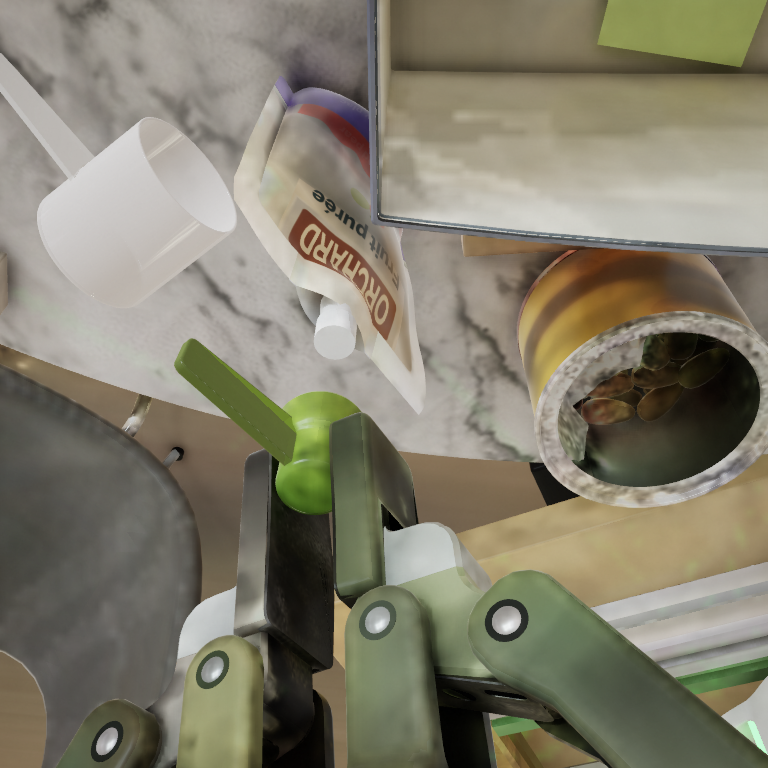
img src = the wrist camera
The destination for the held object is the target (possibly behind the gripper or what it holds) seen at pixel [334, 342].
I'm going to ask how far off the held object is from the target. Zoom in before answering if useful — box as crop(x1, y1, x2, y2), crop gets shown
crop(170, 250, 490, 570)
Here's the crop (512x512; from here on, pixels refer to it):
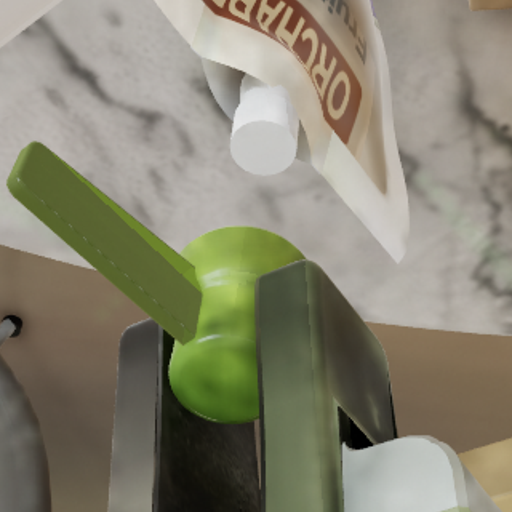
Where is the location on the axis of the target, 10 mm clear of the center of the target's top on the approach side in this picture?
(258, 188)
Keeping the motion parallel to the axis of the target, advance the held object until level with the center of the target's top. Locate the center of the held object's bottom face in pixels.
(261, 126)
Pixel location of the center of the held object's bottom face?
(245, 276)
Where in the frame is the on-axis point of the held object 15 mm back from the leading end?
(233, 353)
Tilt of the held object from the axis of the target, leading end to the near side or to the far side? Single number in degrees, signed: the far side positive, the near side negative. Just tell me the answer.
5
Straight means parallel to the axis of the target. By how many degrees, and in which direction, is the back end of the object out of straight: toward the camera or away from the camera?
5°, toward the camera
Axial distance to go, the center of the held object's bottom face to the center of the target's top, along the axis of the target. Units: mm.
34 mm
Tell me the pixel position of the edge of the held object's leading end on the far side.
(239, 331)
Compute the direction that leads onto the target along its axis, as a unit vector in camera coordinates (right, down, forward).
[0.01, -0.61, 0.80]
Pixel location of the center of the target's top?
(263, 148)
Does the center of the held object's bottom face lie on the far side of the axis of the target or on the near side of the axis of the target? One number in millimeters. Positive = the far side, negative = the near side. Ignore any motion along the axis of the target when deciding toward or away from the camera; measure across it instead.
-4
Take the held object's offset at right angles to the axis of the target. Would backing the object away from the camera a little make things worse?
No
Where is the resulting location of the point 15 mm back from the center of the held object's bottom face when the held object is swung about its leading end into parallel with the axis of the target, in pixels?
(235, 361)
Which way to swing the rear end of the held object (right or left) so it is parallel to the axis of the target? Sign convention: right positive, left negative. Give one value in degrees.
1
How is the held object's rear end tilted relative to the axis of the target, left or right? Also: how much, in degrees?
1 degree left
